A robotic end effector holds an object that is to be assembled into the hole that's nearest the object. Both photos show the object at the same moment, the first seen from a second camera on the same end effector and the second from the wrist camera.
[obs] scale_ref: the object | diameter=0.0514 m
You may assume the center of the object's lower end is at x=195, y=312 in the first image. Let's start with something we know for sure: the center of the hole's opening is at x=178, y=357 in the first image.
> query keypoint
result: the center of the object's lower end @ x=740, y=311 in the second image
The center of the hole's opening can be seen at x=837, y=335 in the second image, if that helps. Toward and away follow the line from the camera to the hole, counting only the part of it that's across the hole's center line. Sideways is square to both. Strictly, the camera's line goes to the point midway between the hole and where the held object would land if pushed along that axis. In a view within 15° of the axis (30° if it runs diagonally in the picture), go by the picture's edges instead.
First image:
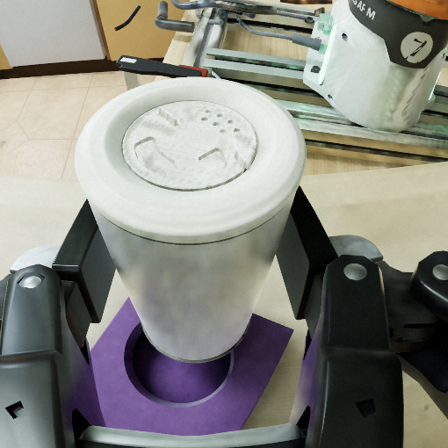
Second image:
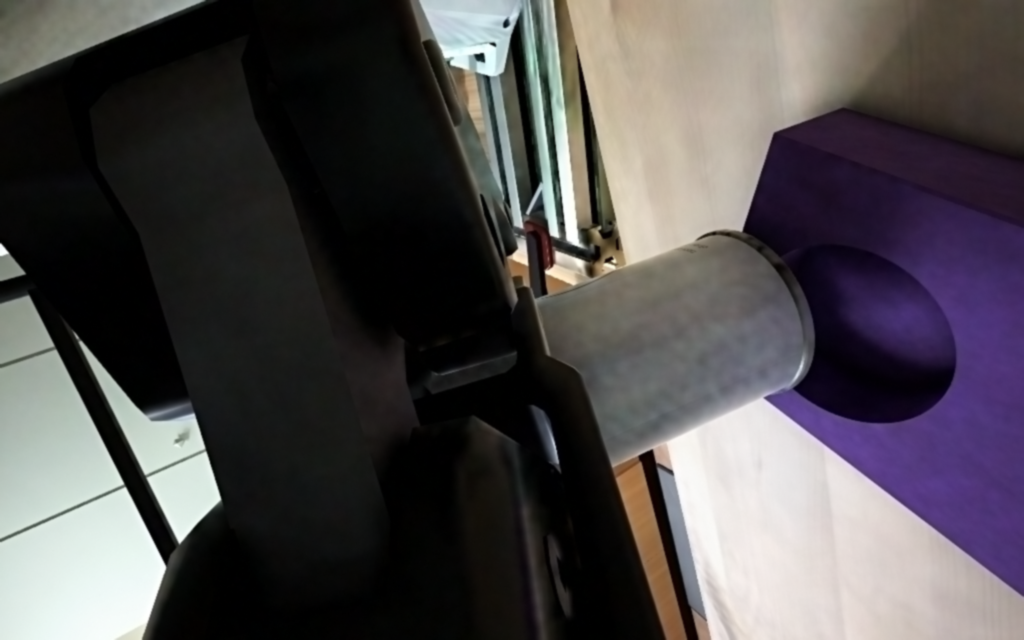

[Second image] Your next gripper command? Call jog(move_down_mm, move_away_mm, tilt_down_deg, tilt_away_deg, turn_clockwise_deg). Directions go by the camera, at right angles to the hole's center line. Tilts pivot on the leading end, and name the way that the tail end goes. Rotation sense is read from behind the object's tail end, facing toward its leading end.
jog(19.3, -13.4, 6, -8, 0)
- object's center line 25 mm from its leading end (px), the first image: x=195, y=292
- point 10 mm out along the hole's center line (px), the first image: x=176, y=356
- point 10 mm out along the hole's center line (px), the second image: x=814, y=350
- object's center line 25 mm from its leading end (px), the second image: x=670, y=340
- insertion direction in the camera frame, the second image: [0.85, -0.38, 0.37]
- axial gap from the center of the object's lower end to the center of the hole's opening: 9.4 mm
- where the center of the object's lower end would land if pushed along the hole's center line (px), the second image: x=761, y=300
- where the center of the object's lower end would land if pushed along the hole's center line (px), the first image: x=196, y=315
